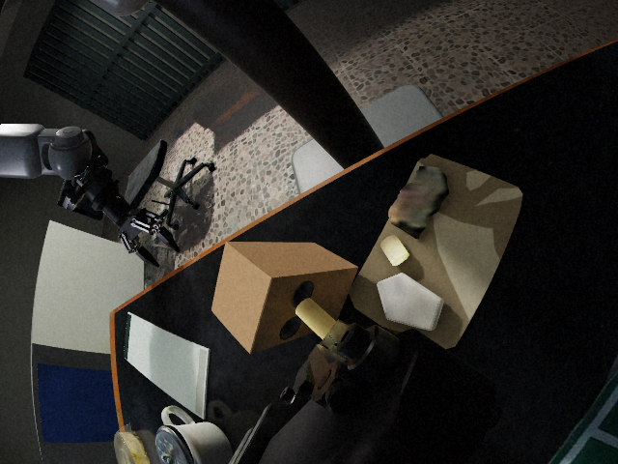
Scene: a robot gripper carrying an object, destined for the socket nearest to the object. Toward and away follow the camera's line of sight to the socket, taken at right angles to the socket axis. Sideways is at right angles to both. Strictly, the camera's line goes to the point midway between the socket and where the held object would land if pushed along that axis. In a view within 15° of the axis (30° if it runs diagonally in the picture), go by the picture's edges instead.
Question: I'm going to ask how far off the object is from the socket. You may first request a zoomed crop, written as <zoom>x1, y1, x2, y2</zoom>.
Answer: <zoom>250, 250, 350, 350</zoom>
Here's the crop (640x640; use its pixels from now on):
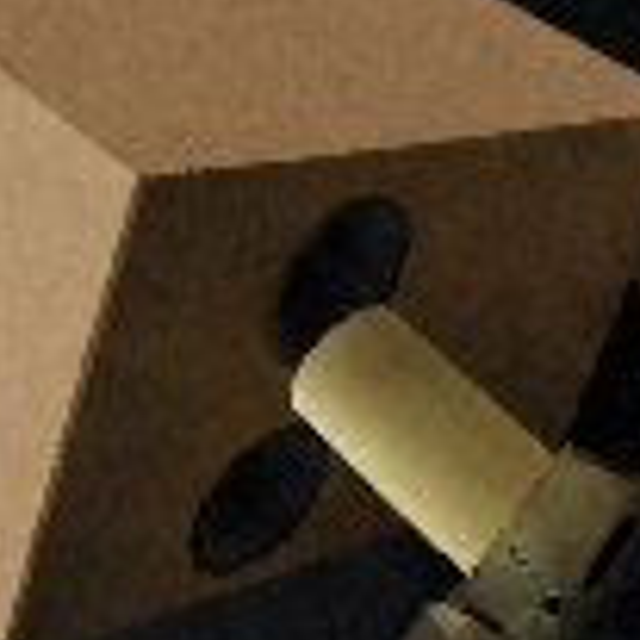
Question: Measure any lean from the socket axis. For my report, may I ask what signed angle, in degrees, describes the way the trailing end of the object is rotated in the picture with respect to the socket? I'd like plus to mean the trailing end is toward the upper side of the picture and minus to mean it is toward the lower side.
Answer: -6°
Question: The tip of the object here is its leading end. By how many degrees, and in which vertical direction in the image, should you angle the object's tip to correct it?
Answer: 6° down
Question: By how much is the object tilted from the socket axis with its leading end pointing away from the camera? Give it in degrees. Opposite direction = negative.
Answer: -4
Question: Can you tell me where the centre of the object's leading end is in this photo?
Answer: [344, 360]
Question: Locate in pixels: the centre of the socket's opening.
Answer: [338, 283]
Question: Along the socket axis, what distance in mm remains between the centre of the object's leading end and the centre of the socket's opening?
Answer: 6.5 mm
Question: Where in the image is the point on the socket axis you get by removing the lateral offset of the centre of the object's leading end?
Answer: [382, 315]
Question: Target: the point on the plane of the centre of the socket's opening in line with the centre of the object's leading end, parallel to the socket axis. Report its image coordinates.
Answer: [300, 326]
